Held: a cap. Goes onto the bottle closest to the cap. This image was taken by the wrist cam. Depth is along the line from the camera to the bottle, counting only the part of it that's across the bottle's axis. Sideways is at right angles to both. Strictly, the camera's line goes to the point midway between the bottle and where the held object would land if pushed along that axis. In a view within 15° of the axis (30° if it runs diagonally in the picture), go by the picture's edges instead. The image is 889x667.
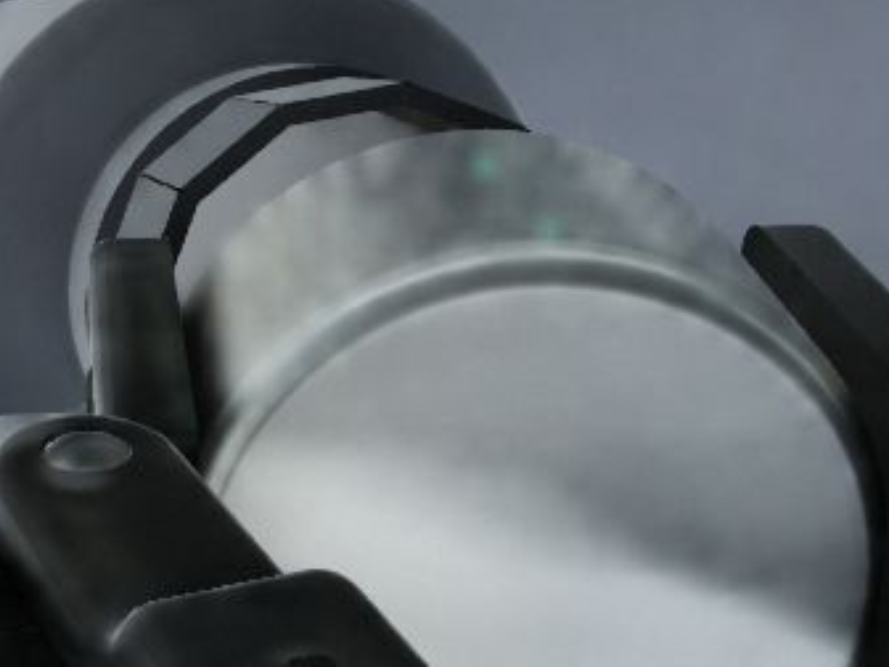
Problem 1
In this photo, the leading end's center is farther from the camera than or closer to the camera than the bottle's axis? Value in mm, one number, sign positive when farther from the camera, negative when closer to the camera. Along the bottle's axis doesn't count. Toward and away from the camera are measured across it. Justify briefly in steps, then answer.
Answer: Leading end at (467, 426), bottle at (386, 336)
Gap along the axis ≈ 14.6 mm
Pushed straight on, it lands at (414, 394)
Its miss has a component of 53.3 px farther from the camera
Scale that way ≈ 11.22 px/mm
Offset = 53.3 / 11.22 = 4.8 mm
Answer: 4.8

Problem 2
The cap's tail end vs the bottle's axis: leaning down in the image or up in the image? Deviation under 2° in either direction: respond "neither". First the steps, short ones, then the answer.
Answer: Leading end at (467, 426)
20 mm back along its center line: (517, 559)
If it were straight, that would be at (558, 482)
The difference has a component of 88.6 px down in the image
At about 14.49 px/mm, that's 88.6 / 14.49 = 6.1 mm
Its tail end leans asin(6.1 / 20) = 18° that way, so its leading end points up in the image
Answer: down
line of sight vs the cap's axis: 29°
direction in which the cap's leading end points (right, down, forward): [0.00, -0.27, 0.96]
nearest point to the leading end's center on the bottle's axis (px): (436, 363)
